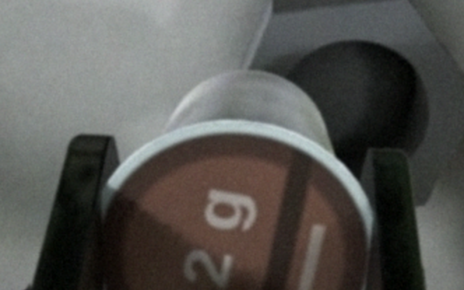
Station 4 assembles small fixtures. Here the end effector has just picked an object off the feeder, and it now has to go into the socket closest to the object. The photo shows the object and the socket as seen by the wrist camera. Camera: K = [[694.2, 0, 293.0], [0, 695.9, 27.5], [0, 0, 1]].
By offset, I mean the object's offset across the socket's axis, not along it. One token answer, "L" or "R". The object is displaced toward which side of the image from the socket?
L
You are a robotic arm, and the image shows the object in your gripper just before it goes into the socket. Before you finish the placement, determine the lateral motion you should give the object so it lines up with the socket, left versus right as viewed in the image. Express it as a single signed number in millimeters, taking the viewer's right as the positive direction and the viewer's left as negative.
+25.4 mm
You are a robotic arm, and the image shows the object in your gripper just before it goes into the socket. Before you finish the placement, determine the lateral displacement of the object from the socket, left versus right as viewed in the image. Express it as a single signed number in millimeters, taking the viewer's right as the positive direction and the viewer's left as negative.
-25.4 mm
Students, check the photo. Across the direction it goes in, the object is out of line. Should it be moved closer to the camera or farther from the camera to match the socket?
Farther
